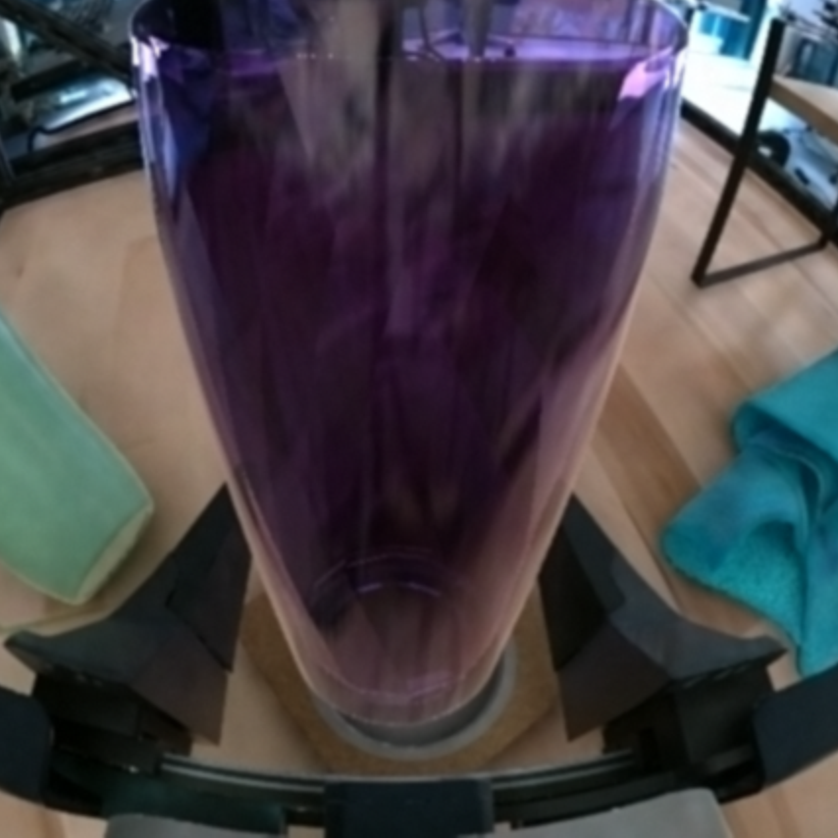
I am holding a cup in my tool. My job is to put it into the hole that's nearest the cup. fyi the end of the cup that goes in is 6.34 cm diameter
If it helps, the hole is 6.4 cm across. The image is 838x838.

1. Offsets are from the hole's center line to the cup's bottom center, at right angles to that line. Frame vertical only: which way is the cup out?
Toward the top
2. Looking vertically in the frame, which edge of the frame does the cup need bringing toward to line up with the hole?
The bottom edge
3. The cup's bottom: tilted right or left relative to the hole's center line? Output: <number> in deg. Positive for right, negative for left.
0.4
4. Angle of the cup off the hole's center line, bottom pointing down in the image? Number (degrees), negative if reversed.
24.9
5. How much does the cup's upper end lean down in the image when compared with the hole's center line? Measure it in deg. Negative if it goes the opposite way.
-24.9
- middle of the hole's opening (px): [410, 659]
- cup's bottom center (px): [396, 639]
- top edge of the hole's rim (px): [410, 573]
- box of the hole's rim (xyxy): [316, 573, 504, 748]
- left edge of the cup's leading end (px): [296, 635]
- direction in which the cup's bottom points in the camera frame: [-0.02, 0.92, 0.40]
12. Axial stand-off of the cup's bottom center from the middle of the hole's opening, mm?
Can't tell exactly from nearly end-on: about 5 to 25 mm. A look from the side would help.
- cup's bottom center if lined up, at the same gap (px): [413, 654]
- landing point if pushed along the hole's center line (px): [395, 646]
